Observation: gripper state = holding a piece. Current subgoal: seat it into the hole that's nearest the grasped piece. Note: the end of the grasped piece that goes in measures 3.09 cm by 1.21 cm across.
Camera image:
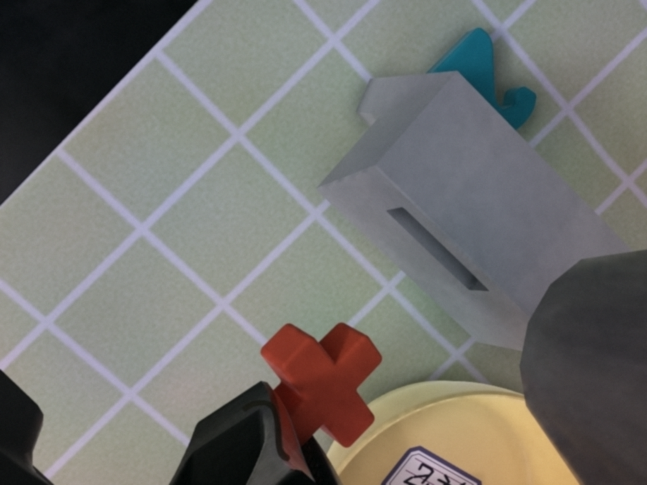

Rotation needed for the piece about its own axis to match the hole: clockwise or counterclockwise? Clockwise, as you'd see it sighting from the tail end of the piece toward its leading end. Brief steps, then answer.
Across its leading end, its midline runs from (353, 325) to (372, 351)
Matched to the hole, that would run from (350, 324) to (375, 352)
So it's rolled about 22° clockwise
Answer: counterclockwise
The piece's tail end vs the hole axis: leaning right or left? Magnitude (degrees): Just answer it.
left, 4°
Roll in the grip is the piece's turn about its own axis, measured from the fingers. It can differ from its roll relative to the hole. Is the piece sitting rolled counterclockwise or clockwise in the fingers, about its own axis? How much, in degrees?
clockwise, 8°
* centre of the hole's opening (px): (437, 250)
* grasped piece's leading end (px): (363, 338)
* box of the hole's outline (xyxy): [385, 206, 490, 291]
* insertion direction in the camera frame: [0.64, -0.74, 0.20]
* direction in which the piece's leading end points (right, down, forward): [0.69, -0.67, 0.26]
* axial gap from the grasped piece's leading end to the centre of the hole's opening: 29.7 mm
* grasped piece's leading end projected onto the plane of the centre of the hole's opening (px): (435, 249)
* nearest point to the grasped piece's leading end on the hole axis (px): (364, 339)
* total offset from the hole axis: 0.5 mm
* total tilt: 6°
